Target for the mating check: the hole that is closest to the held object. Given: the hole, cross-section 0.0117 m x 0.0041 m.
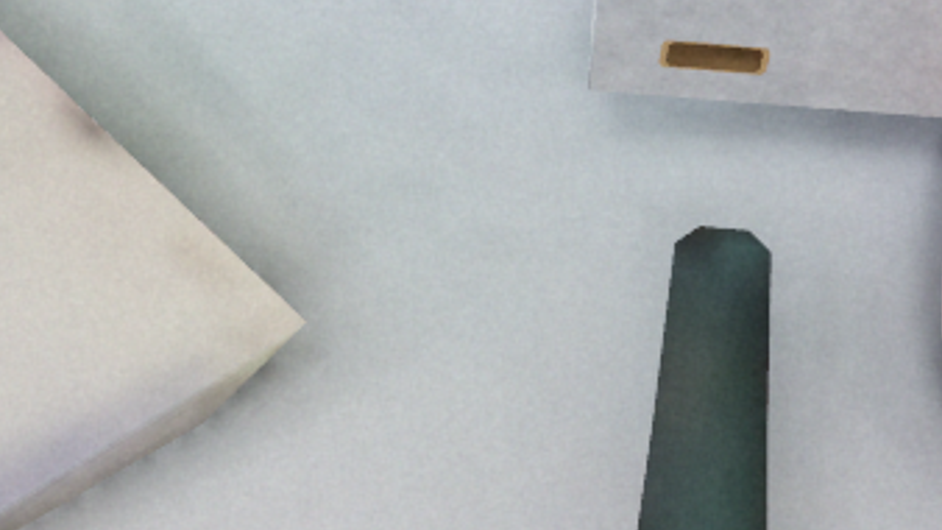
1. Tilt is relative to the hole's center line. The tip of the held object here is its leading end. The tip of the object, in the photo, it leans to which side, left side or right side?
right
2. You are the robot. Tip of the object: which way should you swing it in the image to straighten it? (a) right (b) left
b
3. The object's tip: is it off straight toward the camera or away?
Away, by 11°.
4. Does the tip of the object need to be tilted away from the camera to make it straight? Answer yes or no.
no
